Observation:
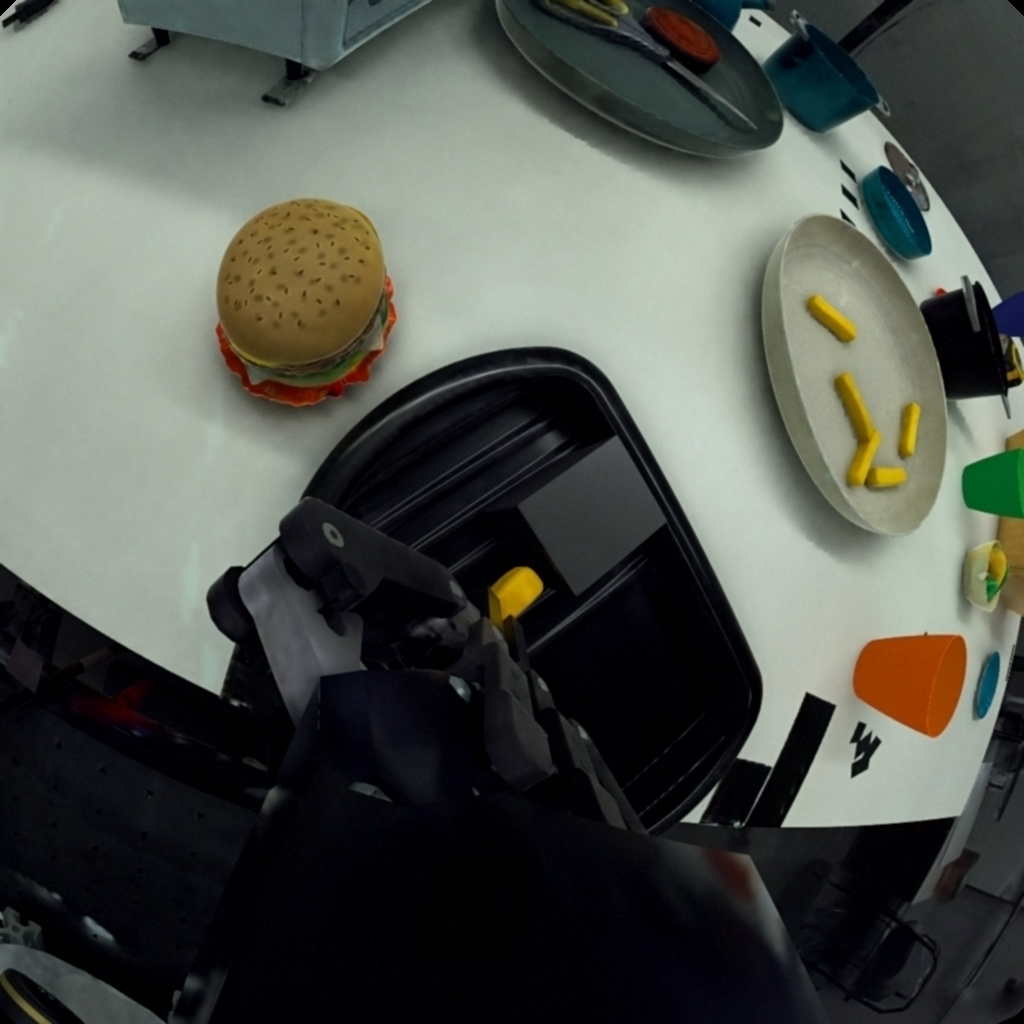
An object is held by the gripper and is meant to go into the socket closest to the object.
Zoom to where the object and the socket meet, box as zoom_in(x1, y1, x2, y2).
zoom_in(490, 530, 590, 630)
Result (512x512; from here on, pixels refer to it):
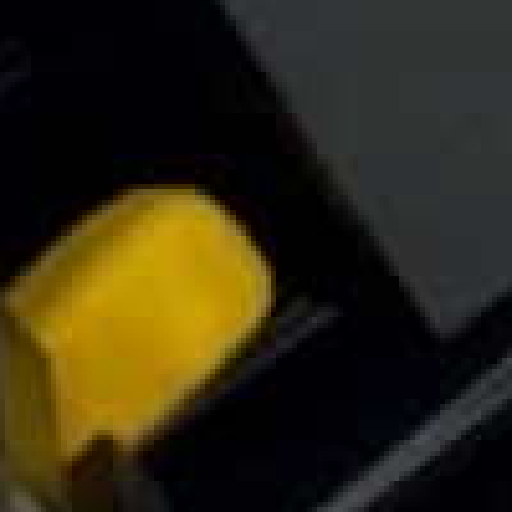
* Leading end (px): [225, 228]
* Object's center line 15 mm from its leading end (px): [76, 368]
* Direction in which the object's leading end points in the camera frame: [0.72, -0.63, 0.30]
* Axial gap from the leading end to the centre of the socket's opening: 5.4 mm
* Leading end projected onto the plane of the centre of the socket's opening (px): [283, 184]
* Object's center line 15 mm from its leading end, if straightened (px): [61, 351]
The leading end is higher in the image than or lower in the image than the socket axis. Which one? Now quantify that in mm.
Higher, 0.2 mm
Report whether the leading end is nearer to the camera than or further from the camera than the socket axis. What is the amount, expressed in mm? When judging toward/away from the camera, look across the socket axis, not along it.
Further, 0.2 mm
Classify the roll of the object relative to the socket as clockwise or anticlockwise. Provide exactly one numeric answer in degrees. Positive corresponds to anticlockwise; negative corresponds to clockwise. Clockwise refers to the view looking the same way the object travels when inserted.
0
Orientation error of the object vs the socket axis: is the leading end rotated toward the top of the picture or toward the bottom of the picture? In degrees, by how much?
Up, 6 degrees
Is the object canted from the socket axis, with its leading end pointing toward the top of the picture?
Yes
